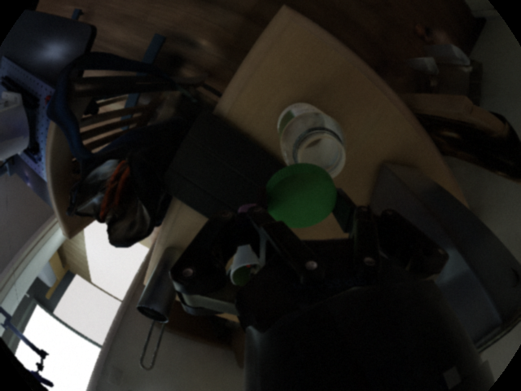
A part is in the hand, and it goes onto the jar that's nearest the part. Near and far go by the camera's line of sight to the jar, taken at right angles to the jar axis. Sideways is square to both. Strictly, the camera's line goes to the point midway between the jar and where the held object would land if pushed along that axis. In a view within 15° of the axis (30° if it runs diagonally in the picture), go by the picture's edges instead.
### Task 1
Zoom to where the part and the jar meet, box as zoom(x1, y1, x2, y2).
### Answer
zoom(220, 90, 380, 250)
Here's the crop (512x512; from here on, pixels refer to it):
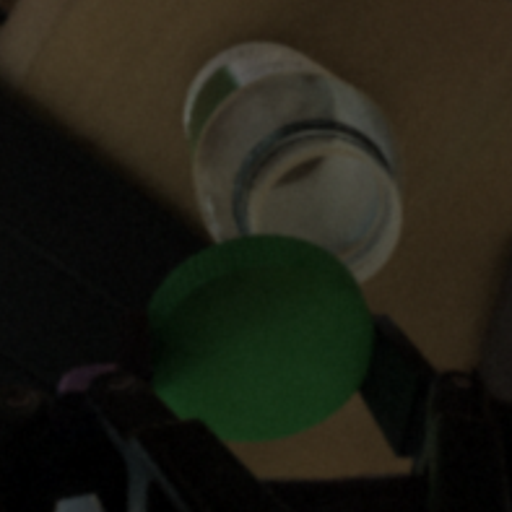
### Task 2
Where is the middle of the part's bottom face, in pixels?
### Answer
(256, 334)
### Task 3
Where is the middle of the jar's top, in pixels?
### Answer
(330, 225)
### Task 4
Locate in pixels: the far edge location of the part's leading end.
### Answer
(291, 407)
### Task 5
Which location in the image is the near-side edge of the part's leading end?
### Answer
(213, 245)
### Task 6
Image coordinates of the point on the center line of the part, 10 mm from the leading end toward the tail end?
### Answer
(262, 358)
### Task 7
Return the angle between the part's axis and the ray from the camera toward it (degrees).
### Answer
38
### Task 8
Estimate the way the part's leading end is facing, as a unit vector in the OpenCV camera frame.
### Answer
[0.01, -0.61, 0.79]
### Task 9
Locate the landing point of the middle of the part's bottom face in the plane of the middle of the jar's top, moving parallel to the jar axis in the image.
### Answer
(241, 270)
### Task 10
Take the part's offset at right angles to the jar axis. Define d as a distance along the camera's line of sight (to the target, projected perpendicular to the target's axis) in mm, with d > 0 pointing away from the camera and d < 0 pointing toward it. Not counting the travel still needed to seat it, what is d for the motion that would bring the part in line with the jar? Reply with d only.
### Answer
-2
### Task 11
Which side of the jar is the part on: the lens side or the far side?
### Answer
the far side
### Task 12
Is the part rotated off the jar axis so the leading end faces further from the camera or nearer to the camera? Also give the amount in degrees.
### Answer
6° nearer
